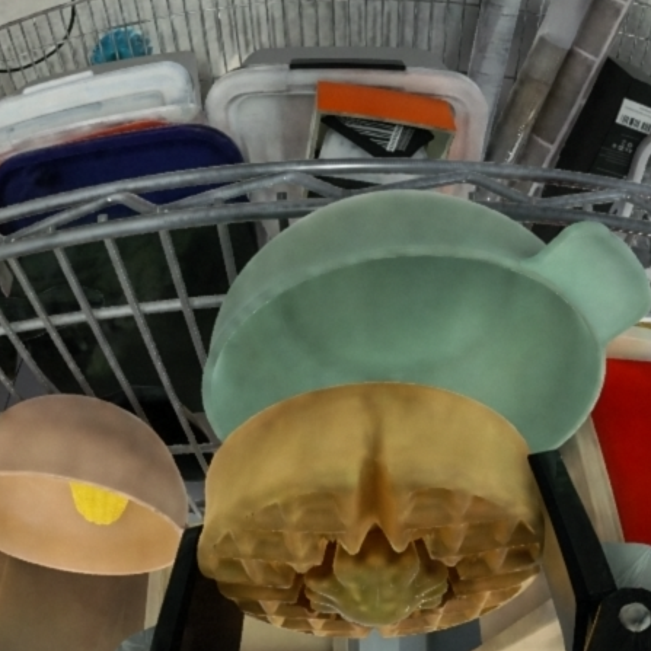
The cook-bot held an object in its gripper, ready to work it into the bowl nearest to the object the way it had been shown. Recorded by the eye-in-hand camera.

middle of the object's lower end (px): [371, 494]
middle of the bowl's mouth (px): [406, 410]
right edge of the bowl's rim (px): [591, 397]
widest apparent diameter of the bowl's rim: 387 px
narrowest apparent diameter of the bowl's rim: 236 px
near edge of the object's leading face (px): [353, 374]
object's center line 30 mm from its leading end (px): [377, 617]
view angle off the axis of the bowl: 55°
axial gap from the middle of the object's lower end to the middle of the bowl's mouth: 37 mm
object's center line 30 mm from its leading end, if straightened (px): [379, 624]
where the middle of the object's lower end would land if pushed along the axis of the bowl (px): [362, 367]
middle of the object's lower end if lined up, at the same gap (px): [419, 526]

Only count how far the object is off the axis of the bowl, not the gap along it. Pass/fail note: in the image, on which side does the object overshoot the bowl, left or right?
Left

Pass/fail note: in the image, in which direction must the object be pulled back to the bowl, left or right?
Right

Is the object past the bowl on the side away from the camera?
No

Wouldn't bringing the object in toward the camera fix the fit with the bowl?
No

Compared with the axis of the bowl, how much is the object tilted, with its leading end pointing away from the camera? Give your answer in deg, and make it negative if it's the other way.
9

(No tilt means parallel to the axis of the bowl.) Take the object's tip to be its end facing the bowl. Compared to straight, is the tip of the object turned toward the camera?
No

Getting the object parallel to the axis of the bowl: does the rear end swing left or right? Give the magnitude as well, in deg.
0°
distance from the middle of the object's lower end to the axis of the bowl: 24 mm
